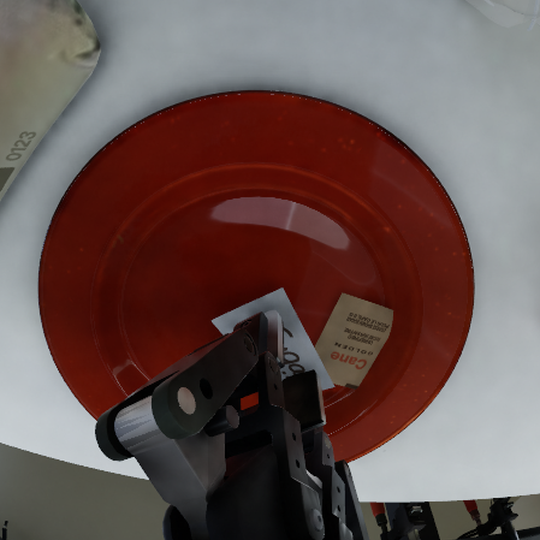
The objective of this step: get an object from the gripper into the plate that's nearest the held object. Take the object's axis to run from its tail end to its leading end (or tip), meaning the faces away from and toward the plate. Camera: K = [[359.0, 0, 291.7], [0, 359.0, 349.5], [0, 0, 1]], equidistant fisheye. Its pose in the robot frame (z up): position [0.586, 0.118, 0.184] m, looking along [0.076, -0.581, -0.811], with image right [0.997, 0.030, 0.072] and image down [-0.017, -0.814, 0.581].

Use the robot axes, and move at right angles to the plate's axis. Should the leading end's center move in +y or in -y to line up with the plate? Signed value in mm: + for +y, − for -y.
-0.5

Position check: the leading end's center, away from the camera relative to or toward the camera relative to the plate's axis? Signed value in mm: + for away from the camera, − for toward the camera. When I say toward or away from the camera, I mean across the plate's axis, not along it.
-0.4

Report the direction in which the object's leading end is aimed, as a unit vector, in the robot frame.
[0.23, 0.09, -0.97]

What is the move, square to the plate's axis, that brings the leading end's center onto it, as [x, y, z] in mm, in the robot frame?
[-12.3, -0.5, 0.0]

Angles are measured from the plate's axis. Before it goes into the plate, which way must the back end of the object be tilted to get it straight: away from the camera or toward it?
The back end must be tilted 5.0° toward the camera.

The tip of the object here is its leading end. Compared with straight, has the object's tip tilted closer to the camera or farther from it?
Closer to the camera.

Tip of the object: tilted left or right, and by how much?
Right by 13.3°

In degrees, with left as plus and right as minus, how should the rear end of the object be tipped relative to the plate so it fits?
-13.3°

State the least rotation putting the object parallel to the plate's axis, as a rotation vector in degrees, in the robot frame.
[-5, 13, 0]

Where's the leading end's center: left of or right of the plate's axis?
Right

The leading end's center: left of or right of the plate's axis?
Right
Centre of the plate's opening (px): (254, 337)
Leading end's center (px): (278, 350)
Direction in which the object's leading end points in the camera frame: [0.16, -0.64, 0.75]
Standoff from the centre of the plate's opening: 13.5 mm
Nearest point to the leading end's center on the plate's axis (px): (254, 351)
